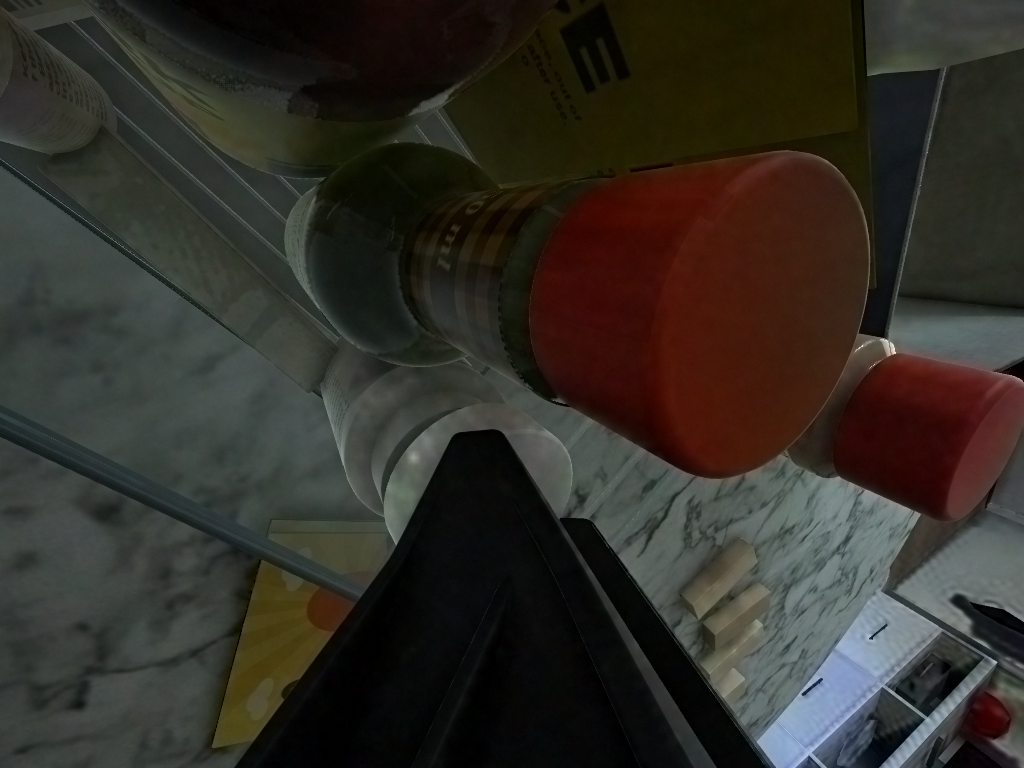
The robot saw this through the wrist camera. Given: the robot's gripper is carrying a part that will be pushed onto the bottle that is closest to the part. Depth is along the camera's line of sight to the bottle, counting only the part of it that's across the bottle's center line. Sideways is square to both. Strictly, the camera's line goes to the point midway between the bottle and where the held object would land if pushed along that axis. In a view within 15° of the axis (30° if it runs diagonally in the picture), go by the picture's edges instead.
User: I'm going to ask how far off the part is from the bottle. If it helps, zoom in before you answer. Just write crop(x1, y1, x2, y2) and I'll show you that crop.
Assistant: crop(340, 340, 600, 600)
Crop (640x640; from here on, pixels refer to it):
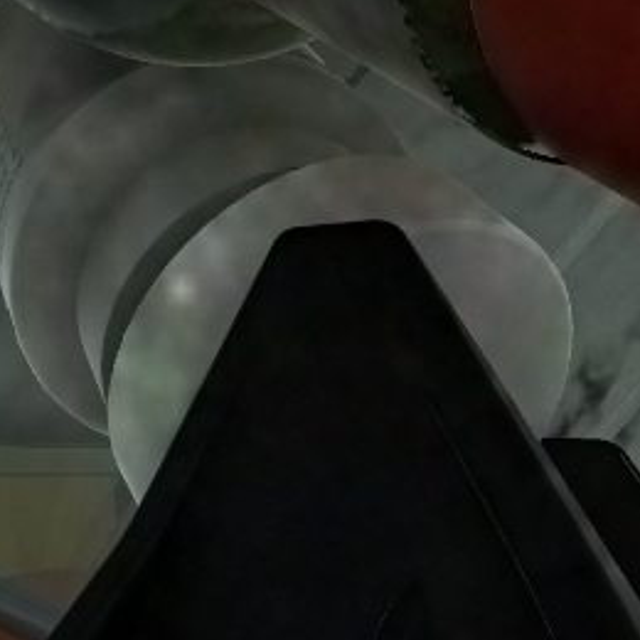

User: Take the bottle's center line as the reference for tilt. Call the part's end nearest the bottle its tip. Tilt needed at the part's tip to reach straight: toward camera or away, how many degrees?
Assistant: Away, 9.1°

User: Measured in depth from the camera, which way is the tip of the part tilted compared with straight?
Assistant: Toward the camera

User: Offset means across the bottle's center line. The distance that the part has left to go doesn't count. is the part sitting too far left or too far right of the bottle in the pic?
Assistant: too far right

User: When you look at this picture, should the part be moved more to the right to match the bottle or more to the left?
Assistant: left
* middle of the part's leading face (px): x=319, y=348
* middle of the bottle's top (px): x=287, y=337
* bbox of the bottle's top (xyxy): [105, 166, 447, 496]
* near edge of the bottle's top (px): x=189, y=207
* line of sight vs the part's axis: 46.5°
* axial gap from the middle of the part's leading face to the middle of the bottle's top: 0.50 cm
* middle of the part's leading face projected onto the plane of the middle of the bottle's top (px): x=302, y=326
